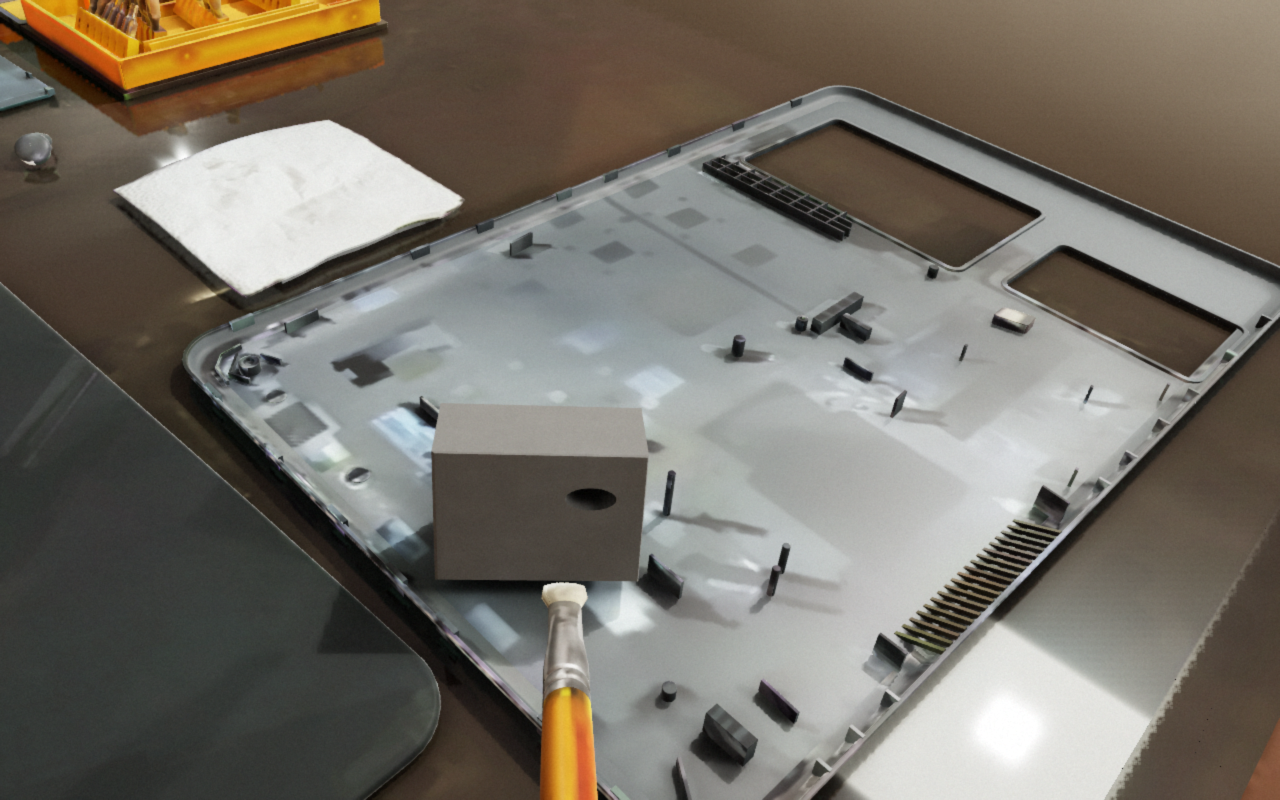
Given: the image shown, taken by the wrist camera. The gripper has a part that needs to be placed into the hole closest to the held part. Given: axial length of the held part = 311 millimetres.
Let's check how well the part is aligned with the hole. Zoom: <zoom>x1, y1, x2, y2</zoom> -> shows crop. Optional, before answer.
<zoom>380, 410, 680, 710</zoom>
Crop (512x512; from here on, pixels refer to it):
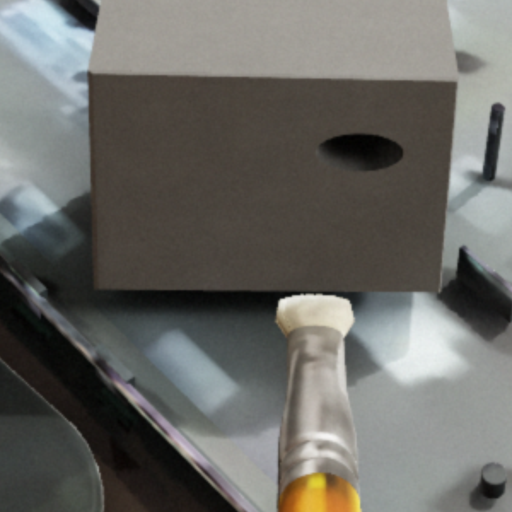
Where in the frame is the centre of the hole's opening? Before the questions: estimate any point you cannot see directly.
(359, 152)
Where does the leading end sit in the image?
(314, 296)
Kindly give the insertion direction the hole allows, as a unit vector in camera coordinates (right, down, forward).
[-0.07, -0.47, 0.88]
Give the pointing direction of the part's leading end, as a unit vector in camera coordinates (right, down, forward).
[-0.08, -0.34, 0.94]
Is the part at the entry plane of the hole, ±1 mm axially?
No
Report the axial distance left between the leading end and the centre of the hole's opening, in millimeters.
40.3 mm
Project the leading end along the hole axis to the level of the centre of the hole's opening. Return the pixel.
(311, 126)
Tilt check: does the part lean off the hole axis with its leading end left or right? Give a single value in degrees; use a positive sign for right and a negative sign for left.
0
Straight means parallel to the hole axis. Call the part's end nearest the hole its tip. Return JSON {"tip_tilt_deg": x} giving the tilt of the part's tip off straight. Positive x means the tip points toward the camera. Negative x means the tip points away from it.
{"tip_tilt_deg": -8}
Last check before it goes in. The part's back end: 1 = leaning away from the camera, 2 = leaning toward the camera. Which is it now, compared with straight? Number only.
2
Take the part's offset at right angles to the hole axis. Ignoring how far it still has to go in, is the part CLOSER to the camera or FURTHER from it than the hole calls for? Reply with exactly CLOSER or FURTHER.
CLOSER
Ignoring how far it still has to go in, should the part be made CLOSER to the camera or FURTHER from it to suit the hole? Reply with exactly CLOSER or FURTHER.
FURTHER
